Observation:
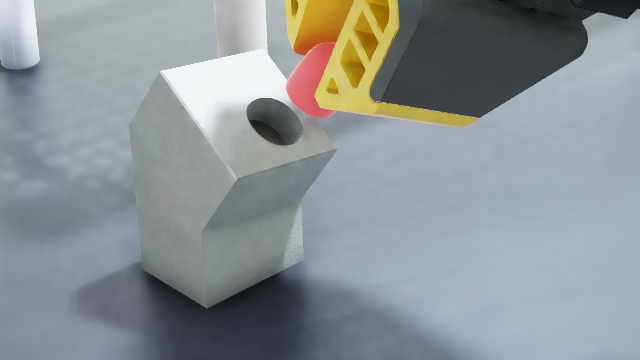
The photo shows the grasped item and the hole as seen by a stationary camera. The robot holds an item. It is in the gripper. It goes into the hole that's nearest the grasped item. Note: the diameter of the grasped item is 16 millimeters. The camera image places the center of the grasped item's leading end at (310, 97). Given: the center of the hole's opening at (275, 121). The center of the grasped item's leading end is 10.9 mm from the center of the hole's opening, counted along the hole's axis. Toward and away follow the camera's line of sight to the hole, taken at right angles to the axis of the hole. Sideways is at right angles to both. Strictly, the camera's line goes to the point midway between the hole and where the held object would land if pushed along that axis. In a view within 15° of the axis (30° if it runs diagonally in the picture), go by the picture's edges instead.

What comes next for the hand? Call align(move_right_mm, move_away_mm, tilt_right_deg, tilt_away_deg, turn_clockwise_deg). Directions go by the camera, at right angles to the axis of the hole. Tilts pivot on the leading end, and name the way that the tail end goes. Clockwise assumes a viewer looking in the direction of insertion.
align(-4.5, -4.6, 0, -1, 0)
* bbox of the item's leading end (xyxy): [284, 75, 336, 119]
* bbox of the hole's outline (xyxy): [246, 97, 303, 145]
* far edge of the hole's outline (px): (286, 104)
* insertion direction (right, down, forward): [-0.45, 0.60, 0.66]
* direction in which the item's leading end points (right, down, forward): [-0.45, 0.61, 0.65]
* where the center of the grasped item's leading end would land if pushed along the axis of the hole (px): (293, 121)
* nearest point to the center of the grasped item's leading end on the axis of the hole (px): (291, 96)
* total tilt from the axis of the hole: 1°
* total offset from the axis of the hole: 6.4 mm
